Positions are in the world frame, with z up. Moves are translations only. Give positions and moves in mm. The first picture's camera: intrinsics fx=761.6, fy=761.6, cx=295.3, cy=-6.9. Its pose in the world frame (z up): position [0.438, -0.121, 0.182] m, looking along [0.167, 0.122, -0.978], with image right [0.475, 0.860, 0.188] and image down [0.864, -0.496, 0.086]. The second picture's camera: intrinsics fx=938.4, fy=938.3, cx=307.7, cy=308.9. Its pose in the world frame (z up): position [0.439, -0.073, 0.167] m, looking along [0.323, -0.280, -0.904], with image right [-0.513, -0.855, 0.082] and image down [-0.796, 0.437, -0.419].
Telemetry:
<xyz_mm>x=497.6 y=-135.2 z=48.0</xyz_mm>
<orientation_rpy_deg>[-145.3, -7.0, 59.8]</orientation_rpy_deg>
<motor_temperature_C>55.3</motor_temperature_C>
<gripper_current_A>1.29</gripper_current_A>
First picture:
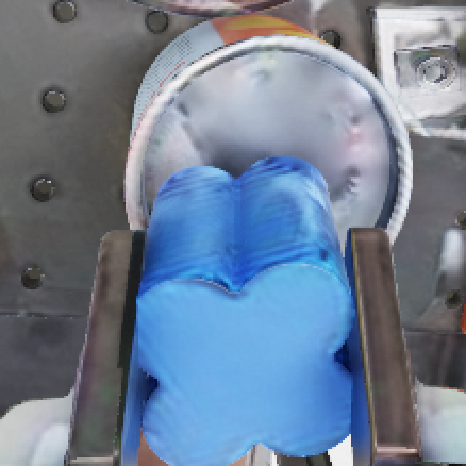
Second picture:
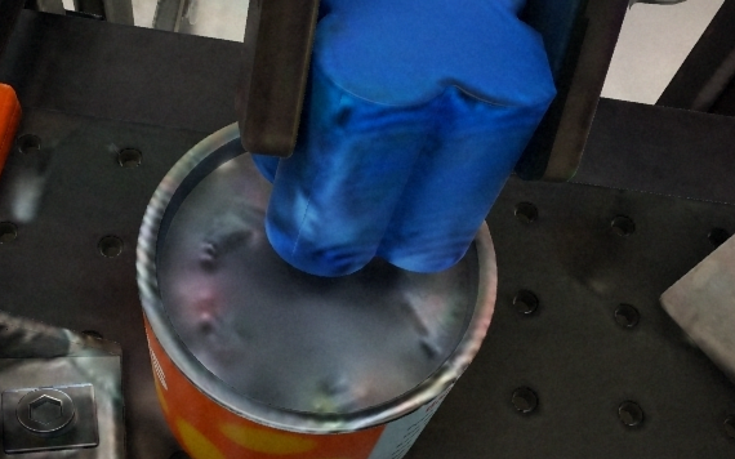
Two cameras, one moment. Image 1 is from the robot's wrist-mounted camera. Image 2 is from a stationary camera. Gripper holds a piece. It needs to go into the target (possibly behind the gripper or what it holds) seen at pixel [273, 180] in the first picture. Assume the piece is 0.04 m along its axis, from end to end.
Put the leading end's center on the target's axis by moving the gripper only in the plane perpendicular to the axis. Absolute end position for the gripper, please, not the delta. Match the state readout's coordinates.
x=491.8 y=-124.1 z=48.0

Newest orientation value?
[-145.3, -7.0, 59.8]
